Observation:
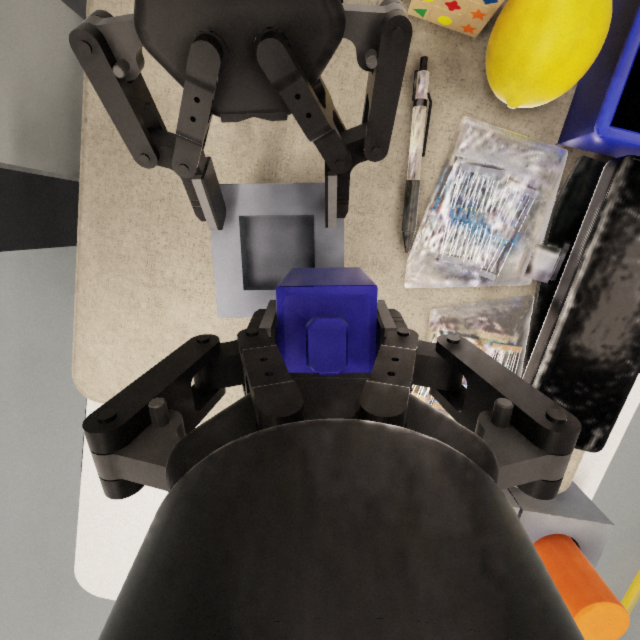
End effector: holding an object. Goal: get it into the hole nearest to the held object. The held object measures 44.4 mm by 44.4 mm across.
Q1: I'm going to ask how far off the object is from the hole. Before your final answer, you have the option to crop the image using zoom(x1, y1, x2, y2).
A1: zoom(140, 100, 450, 410)
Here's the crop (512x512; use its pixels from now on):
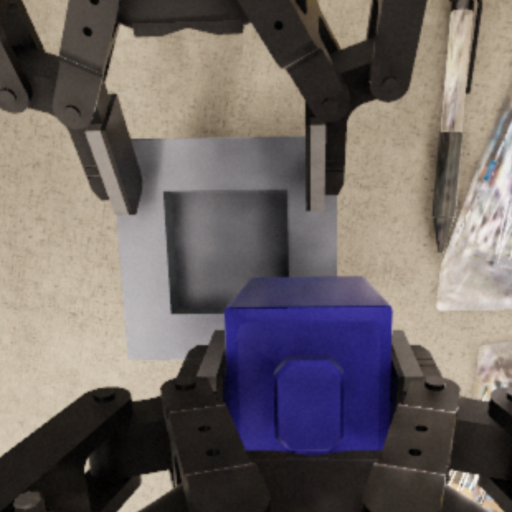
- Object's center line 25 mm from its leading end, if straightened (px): (307, 347)
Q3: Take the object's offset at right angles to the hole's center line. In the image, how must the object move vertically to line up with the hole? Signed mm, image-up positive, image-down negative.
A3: +30.0 mm
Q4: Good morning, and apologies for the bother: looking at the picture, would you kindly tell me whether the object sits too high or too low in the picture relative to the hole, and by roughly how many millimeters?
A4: Too low, by 30.0 mm
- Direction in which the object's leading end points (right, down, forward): [0.01, -0.24, 0.97]
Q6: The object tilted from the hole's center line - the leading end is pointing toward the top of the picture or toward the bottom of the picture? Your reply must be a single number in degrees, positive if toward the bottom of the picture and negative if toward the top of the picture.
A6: 0
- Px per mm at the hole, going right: 2.5
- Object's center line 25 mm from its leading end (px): (308, 346)
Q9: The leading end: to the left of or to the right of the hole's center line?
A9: Right
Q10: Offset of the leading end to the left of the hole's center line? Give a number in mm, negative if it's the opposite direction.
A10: -32.7
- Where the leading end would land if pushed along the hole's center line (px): (308, 326)
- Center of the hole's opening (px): (227, 253)
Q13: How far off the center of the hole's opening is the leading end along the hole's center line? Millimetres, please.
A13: Hard to tell from nearly end-on: roughly 0 to 21 mm. A look from the side would help.
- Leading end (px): (308, 333)
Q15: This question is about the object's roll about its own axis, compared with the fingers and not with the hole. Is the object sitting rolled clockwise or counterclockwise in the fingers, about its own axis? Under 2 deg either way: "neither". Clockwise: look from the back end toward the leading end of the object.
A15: neither
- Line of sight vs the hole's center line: 9 deg
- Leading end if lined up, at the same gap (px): (222, 255)
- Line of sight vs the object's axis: 11 deg
